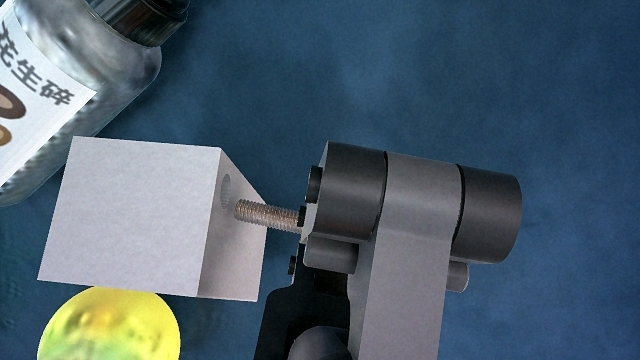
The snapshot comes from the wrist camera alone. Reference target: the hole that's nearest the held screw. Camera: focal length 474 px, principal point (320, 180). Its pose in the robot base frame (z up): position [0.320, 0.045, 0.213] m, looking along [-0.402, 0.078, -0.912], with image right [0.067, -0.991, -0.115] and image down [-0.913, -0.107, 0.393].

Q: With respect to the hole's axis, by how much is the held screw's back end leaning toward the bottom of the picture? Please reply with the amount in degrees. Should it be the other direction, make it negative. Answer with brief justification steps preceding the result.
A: Leading end at (236, 208)
20 mm back along its center line: (292, 221)
If it were straight, that would be at (293, 214)
The difference has a component of 7.2 px toward the bottom of the picture
At about 2.89 px/mm, that's 7.2 / 2.89 = 2.5 mm
Its back end leans asin(2.5 / 20) = 7° that way, so its leading end points toward the top of the picture
Answer: 7

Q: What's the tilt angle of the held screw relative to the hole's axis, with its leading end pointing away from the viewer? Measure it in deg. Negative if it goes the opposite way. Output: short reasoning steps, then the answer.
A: If it were straight, the held screw would be seen about 75° from end-on
It's seen about 80° from end-on
Its back end leans 80 - 75 = 5° away from the viewer, so its leading end points toward the viewer
Answer: -5

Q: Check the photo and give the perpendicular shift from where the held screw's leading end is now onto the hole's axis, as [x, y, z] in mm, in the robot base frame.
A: [7.4, 0.2, 2.0]

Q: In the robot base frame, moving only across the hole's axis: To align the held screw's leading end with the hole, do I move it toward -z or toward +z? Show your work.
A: Move toward the bottom of the picture ≈ -5.7 mm, along [-0.89, -0.02, 0.45]
Move away from the viewer ≈ -5.2 mm, along [-0.45, -0.01, -0.89]
z: -5.7 × 0.45 + -5.2 × -0.89 = 2.1 mm
Answer: +z

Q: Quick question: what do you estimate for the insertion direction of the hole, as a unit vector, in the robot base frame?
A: [-0.03, 1.00, 0.00]

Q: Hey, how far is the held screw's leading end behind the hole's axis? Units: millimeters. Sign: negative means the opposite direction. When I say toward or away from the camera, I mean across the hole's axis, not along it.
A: 5.2

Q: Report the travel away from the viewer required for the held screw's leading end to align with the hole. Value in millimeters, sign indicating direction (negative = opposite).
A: -5.2

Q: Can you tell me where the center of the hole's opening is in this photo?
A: (225, 191)

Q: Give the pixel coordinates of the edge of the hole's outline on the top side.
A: (227, 173)

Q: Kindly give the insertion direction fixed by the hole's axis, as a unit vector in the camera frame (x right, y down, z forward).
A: [-0.99, -0.08, 0.09]

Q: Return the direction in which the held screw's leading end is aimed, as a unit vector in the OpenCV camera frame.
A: [-0.98, -0.21, 0.02]

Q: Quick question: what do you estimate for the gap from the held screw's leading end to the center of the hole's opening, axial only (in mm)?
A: 3.0 mm

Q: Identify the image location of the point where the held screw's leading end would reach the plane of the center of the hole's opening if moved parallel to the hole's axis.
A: (228, 208)

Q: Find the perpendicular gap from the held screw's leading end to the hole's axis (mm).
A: 7.7 mm
